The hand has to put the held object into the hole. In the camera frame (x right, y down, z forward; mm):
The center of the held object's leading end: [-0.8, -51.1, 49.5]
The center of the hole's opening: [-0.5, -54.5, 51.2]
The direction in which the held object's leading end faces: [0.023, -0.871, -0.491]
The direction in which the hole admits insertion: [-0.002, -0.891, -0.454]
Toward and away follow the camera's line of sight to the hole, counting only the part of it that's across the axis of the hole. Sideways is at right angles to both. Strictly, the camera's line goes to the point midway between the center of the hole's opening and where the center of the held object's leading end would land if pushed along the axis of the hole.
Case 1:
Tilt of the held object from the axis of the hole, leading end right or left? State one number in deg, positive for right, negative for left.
1

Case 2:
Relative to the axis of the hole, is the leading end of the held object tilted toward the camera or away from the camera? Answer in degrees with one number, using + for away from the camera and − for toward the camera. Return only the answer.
-2

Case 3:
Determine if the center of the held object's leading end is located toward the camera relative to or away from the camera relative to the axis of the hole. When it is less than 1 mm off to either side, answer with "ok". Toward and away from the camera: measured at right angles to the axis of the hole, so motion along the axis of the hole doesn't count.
Toward
